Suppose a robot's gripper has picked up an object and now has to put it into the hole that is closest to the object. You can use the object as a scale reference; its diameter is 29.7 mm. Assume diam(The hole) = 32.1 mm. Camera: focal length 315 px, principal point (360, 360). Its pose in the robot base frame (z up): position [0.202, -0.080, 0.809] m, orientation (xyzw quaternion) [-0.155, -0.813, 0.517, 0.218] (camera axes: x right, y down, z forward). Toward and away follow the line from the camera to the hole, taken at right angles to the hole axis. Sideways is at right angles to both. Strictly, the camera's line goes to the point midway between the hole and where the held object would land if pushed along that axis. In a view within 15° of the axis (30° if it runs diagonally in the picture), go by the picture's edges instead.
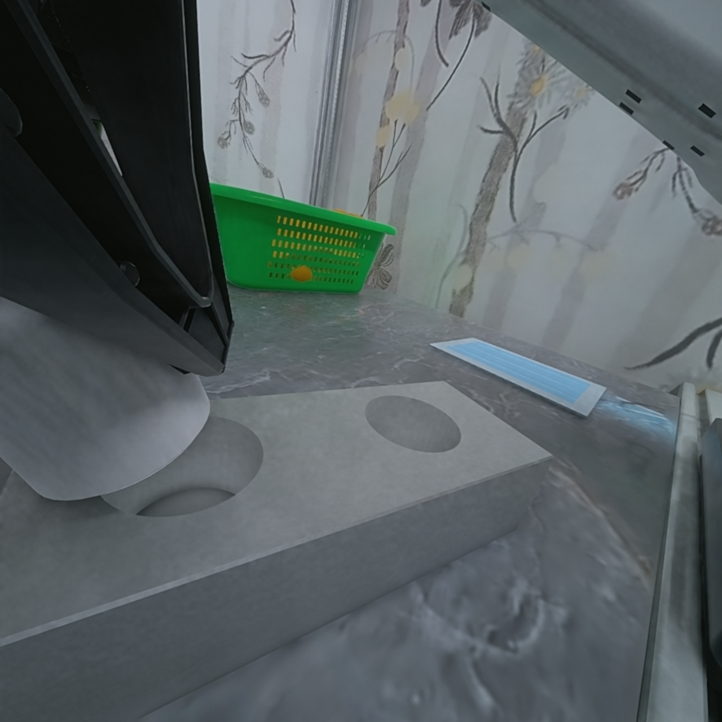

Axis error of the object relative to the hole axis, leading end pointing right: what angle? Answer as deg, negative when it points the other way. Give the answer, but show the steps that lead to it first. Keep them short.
Leading end at (134, 438)
20 mm back along its center line: (77, 352)
If it were straight, that would be at (126, 345)
The difference has a component of 50.5 px left
At about 7.53 px/mm, that's 50.5 / 7.53 = 6.7 mm
Its tail end leans asin(6.7 / 20) = 20° that way, so its leading end points right
Final answer: +20

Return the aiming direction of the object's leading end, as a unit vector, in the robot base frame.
[-0.34, -0.01, -0.94]

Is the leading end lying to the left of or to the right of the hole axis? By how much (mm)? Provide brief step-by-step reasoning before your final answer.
Leading end at (134, 438), hole at (188, 456)
Gap along the axis ≈ 6.9 mm
Pushed straight in, it lands at (137, 465)
Its miss has a component of 51.9 px left
Scale that way ≈ 5.56 px/mm
Offset = 51.9 / 5.56 = 9.3 mm
Final answer: left, 9.3 mm

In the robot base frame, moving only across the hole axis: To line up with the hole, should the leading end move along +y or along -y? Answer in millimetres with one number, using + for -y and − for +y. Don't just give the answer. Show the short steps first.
Move right ≈ 9.3 mm, along [-1.00, -0.03, 0.00]
Move to the far side ≈ 0.3 mm, along [0.03, -1.00, 0.00]
y: 9.3 × -0.03 + 0.3 × -1.0 = -0.6 mm
Final answer: +0.6

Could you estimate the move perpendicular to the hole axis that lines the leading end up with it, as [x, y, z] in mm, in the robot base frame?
[-9.3, -0.6, 0.0]

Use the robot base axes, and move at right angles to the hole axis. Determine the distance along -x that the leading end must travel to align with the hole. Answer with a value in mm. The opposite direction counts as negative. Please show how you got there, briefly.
Move right ≈ 9.3 mm, along [-1.00, -0.03, 0.00]
Move to the far side ≈ 0.3 mm, along [0.03, -1.00, 0.00]
x: 9.3 × -1.0 + 0.3 × 0.03 = -9.3 mm
Final answer: +9.3

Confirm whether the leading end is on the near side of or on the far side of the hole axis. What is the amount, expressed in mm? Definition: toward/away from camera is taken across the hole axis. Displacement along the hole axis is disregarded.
near side, 0.3 mm

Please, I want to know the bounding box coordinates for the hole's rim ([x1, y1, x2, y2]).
[94, 415, 263, 516]

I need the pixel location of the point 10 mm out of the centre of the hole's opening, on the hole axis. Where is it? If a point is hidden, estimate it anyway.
(188, 418)

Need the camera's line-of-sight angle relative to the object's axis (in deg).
58°

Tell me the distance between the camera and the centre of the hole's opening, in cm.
8.3 cm

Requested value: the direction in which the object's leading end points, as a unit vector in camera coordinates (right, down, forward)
[0.10, 0.84, 0.53]

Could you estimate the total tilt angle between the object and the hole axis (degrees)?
20°
